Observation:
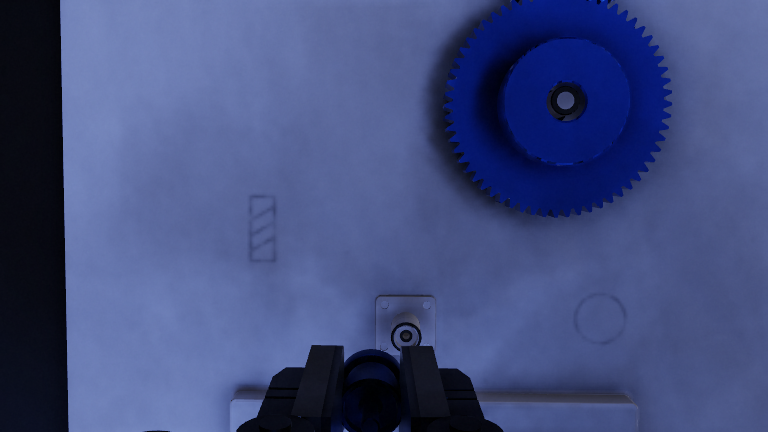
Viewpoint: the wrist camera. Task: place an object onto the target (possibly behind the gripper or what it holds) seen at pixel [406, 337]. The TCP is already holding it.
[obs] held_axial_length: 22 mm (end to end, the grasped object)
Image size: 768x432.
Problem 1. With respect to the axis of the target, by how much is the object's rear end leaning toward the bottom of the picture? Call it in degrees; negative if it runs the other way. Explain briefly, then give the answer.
Leading end at [371, 378]
20 mm back along its center line: [370, 421]
If it were straight, that would be at [368, 407]
The difference has a component of 14.4 px toward the bottom of the picture
At about 4.93 px/mm, that's 14.4 / 4.93 = 2.9 mm
Its rear end leans asin(2.9 / 20) = 8° that way, so its leading end points toward the top of the picture
=> 8
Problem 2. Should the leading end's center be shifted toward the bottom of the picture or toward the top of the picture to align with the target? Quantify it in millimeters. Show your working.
Leading end at [371, 378], target at [406, 337]
Gap along the axis ≈ 33.6 mm
Pushed straight on, it lands at [375, 343]
Its miss has a component of 5.8 px toward the bottom of the picture
Scale that way ≈ 3.62 px/mm
Offset = 5.8 / 3.62 = 1.6 mm
=> up, 1.6 mm
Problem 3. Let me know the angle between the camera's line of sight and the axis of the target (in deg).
13°
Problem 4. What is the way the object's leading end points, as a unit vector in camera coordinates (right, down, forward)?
[0.00, -0.21, 0.98]
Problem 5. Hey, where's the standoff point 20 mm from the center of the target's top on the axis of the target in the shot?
[407, 356]
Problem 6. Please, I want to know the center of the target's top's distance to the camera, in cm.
20.1 cm
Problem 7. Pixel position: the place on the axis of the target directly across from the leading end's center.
[408, 371]
